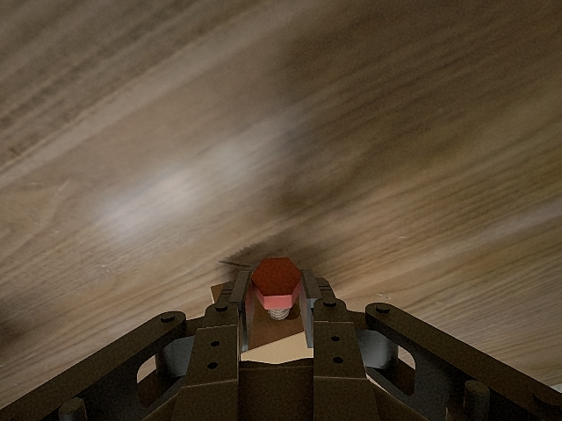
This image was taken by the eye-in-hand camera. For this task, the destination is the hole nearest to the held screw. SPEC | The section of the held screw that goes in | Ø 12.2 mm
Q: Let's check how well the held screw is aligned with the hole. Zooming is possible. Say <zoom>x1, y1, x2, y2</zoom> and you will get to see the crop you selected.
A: <zoom>230, 250, 340, 360</zoom>
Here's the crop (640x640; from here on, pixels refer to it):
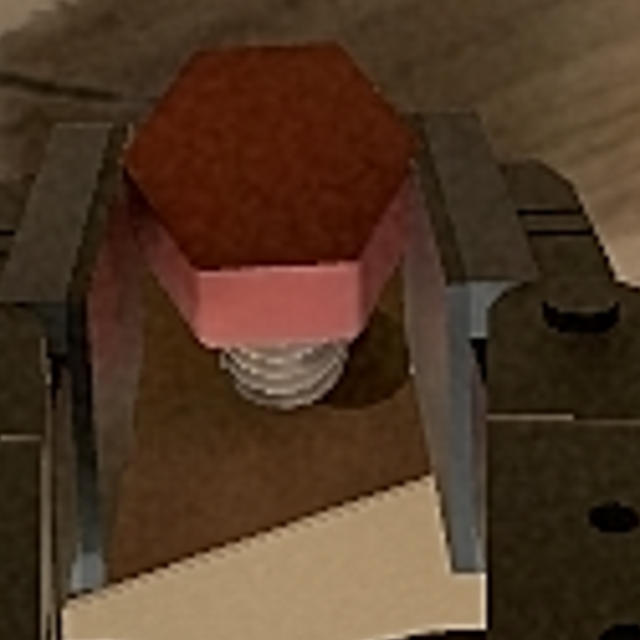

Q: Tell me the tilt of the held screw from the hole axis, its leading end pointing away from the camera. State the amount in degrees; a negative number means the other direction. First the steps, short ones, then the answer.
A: If it were straight, the held screw would be seen about 42° from end-on
It's seen about 28° from end-on
Its rear end leans 42 - 28 = 14° closer to the camera, so its leading end points farther from the camera
Answer: +14

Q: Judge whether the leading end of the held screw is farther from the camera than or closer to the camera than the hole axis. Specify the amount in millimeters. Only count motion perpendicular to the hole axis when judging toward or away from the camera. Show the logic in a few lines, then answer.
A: Leading end at (283, 351), hole at (348, 355)
Gap along the axis ≈ 3.8 mm
Pushed straight in, it lands at (284, 379)
Its miss has a component of 22.2 px closer to the camera
Scale that way ≈ 8.01 px/mm
Offset = 22.2 / 8.01 = 2.8 mm
Answer: 2.8 mm closer

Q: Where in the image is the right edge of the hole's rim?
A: (415, 353)

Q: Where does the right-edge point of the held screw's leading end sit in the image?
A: (346, 349)

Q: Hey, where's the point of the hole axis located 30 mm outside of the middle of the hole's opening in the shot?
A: (344, 119)

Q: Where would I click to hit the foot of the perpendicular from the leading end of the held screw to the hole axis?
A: (348, 327)
